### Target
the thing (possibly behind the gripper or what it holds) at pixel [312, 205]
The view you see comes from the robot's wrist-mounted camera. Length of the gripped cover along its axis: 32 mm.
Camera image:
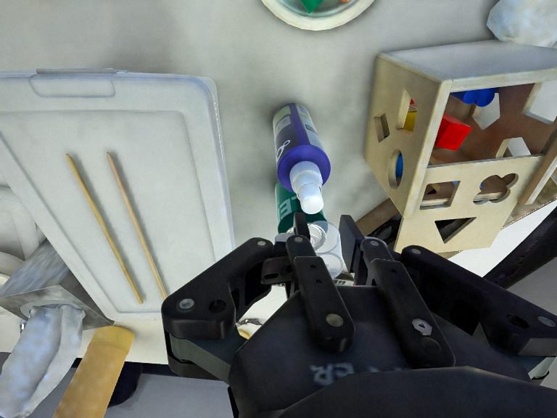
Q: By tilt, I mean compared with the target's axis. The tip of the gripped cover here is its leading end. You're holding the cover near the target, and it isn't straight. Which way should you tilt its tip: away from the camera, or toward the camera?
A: toward
